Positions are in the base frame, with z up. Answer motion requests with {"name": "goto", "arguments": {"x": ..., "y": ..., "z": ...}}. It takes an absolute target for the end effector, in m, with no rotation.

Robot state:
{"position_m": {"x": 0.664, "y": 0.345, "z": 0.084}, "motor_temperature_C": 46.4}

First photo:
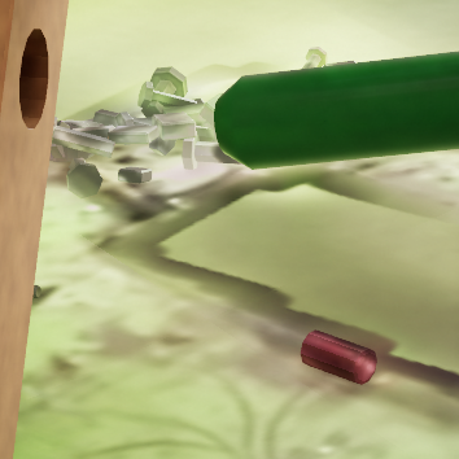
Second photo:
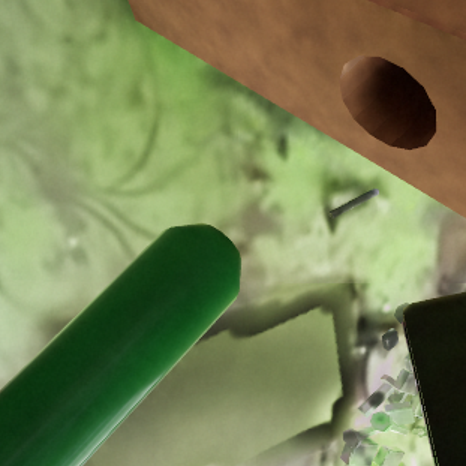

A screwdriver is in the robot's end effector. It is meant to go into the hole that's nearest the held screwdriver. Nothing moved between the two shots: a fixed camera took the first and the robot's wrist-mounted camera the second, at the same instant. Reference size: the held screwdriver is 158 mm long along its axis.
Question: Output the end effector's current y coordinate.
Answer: 0.345
